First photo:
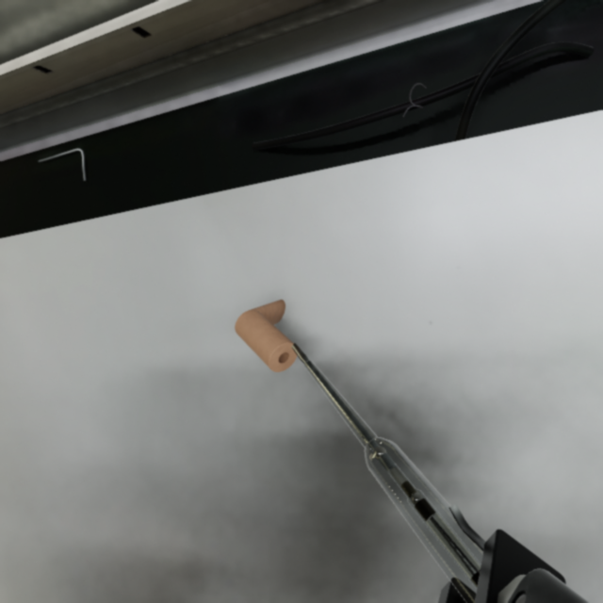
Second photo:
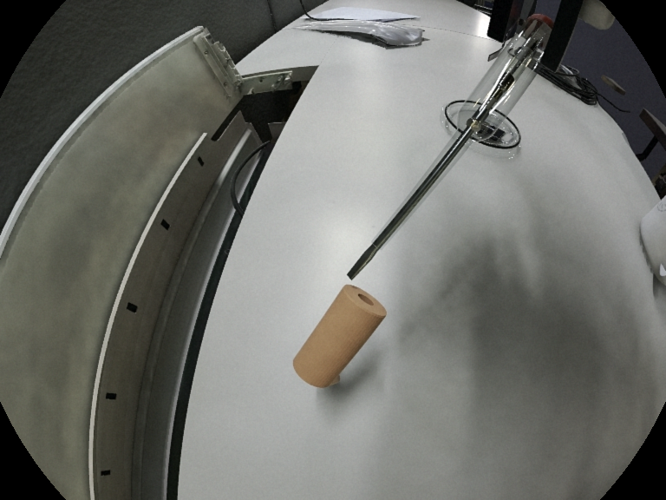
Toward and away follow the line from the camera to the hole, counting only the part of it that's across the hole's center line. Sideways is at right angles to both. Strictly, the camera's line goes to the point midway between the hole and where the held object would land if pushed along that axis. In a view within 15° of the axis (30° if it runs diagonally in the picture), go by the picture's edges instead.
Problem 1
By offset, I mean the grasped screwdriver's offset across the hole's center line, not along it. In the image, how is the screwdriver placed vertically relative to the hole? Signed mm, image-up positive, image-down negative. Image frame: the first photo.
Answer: +7.5 mm
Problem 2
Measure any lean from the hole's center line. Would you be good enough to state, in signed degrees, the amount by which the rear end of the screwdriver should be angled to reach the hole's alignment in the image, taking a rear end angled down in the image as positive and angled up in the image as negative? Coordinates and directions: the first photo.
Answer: -7°
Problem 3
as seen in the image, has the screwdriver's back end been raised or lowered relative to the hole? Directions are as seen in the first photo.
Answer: it's been lowered.
